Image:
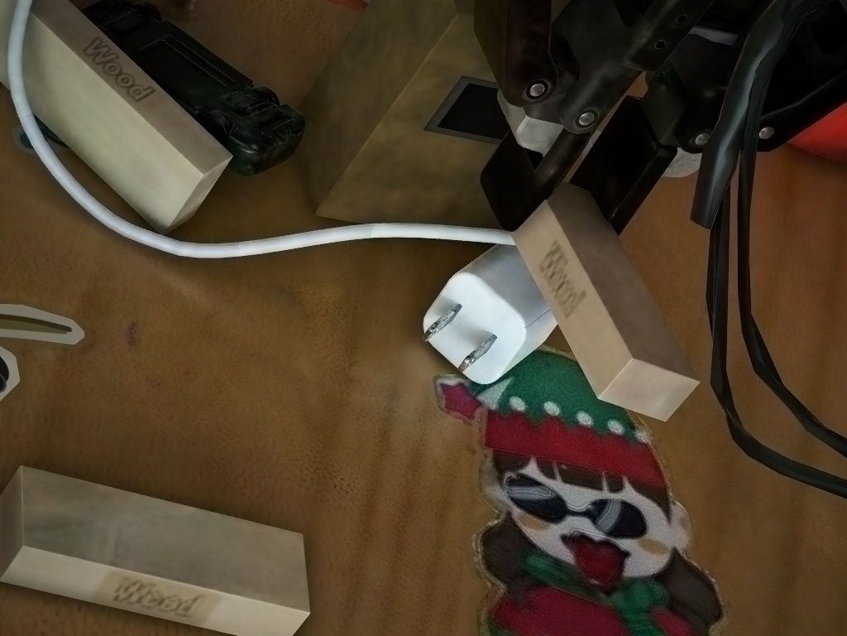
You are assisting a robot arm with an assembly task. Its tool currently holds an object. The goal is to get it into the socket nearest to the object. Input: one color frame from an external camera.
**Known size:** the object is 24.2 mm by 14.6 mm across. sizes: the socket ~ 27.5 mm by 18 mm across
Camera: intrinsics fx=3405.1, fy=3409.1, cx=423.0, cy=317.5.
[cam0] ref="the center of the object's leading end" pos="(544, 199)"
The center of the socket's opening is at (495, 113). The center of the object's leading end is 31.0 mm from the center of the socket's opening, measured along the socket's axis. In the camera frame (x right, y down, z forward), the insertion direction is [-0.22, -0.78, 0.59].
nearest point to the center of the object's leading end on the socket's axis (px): (523, 200)

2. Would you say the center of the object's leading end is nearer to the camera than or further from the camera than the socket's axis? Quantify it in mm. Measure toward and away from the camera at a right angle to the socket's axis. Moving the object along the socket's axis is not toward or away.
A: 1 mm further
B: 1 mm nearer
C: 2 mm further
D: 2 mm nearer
C

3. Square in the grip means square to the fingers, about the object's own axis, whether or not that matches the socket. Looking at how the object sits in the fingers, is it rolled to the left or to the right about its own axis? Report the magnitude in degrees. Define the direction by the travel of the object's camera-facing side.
right, 10 deg
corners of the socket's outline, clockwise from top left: (468, 82), (555, 100), (522, 143), (436, 126)

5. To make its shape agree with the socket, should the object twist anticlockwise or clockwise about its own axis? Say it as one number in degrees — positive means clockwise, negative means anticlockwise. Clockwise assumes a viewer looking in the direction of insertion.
-11

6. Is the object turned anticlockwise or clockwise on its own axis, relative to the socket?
clockwise
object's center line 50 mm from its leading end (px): (613, 324)
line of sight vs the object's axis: 47 deg
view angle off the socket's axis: 51 deg

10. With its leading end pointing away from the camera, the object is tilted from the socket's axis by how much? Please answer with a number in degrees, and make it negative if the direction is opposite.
6

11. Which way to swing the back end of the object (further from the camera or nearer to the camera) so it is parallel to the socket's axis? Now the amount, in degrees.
further, 6 deg
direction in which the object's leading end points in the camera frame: [-0.33, -0.66, 0.68]
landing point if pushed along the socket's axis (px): (516, 112)
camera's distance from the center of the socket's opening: 91.8 cm
